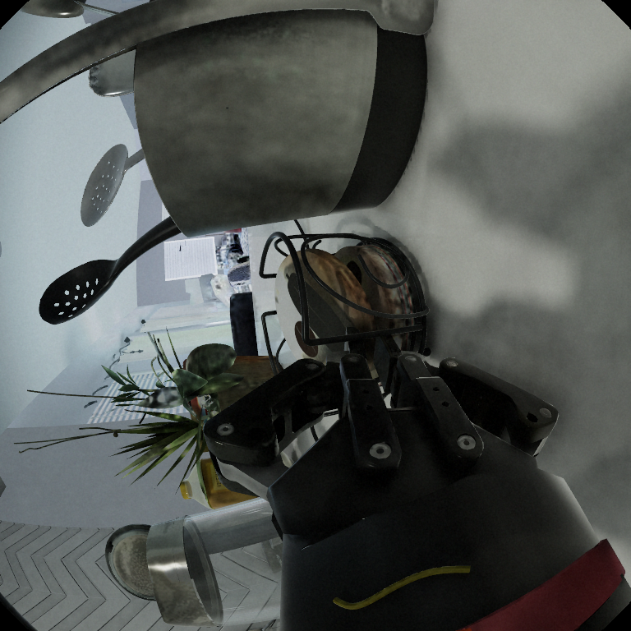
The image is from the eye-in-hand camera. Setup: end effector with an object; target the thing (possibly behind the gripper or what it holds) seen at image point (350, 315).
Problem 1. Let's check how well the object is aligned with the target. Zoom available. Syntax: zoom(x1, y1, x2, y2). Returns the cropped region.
zoom(210, 190, 440, 420)
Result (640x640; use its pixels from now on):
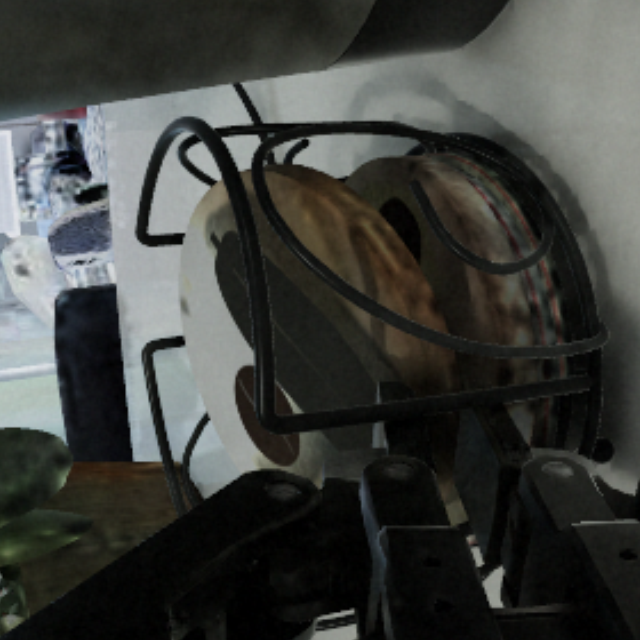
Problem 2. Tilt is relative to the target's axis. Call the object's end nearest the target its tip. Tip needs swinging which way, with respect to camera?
Toward the camera.
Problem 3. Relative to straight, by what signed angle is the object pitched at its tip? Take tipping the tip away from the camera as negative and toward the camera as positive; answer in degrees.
-12°
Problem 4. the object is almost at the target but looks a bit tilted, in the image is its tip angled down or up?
its tip is angled up.
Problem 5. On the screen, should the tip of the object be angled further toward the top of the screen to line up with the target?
No
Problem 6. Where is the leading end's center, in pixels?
(314, 359)
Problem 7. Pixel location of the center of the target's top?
(389, 350)
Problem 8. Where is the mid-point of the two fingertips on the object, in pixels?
(429, 425)
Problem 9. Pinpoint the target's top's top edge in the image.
(360, 162)
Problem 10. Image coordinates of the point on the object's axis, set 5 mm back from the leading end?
(299, 366)
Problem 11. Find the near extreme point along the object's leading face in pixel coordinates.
(449, 329)
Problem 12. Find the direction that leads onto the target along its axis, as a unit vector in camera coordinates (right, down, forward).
[0.93, -0.13, 0.36]
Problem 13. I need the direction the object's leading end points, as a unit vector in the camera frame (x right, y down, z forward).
[0.78, -0.31, 0.54]
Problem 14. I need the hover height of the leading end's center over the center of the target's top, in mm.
21
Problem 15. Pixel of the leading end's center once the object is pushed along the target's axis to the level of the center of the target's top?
(388, 349)
